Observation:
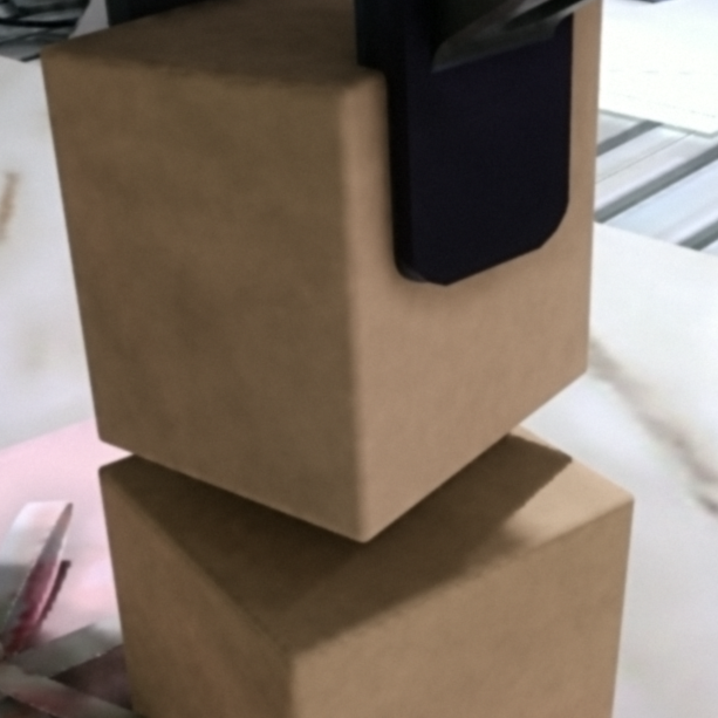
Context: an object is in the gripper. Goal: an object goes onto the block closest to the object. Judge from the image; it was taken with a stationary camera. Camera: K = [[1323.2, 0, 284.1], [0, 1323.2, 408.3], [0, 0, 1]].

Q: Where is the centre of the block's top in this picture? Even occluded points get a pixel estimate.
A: (357, 478)

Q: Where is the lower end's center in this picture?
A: (348, 407)

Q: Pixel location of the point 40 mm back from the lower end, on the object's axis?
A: (331, 92)

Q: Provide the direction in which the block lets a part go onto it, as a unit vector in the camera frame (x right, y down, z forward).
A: [0.05, 0.86, 0.51]

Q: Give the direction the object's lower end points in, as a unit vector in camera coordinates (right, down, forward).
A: [0.07, 0.88, 0.46]

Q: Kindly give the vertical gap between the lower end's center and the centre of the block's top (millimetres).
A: 11.0 mm

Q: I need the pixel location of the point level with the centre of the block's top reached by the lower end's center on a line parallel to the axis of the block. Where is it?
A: (350, 479)

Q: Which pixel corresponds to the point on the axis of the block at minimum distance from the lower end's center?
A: (355, 406)

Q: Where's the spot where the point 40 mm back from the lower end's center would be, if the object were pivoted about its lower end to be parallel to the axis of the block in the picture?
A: (338, 97)

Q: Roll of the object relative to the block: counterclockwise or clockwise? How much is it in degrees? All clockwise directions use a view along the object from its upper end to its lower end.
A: counterclockwise, 17 degrees

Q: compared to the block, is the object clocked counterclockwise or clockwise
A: counterclockwise

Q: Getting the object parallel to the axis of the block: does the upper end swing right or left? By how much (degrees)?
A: right, 1 degree

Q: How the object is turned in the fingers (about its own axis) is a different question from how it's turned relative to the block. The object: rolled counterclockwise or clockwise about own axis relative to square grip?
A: counterclockwise

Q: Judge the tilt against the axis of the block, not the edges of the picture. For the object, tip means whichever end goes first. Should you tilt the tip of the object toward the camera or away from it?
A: away

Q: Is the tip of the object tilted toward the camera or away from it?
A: toward
